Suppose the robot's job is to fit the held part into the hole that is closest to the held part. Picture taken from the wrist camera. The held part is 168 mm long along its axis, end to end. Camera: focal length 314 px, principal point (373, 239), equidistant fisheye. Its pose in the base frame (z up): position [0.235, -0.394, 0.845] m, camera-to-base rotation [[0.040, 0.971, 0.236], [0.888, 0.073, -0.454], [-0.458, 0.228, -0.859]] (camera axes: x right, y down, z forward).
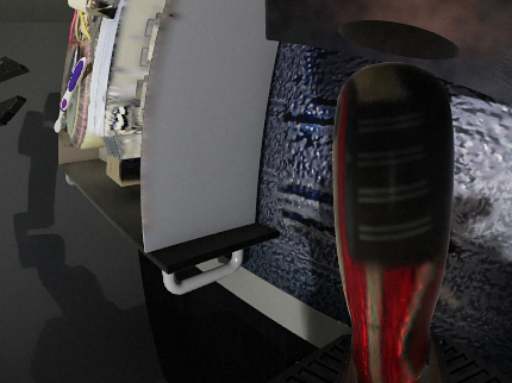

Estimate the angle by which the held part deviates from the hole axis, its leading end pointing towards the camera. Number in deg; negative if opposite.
-7

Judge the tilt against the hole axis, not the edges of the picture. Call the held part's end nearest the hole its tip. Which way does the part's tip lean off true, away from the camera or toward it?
Away

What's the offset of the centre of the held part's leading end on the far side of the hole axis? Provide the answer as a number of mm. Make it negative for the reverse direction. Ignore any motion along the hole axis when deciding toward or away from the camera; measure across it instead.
0.3

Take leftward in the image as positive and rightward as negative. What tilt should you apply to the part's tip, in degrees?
-11°

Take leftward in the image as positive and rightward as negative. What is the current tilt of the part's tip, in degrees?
11°

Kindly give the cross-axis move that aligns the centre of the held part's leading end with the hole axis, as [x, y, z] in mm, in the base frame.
[0.1, 0.4, 0.2]

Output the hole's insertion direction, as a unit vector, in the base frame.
[-0.97, 0.25, 0.00]

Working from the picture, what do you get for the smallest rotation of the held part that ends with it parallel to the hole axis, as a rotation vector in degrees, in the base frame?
[0, 1, -13]

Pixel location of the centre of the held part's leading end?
(393, 65)

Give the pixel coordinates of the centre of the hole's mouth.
(399, 41)

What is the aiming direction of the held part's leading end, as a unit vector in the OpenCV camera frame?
[0.00, -0.97, -0.24]

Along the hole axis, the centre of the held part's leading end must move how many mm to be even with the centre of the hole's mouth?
7.0 mm

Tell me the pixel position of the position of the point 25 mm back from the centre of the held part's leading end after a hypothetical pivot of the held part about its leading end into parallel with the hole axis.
(375, 153)

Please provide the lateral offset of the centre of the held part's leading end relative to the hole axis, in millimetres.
0.5
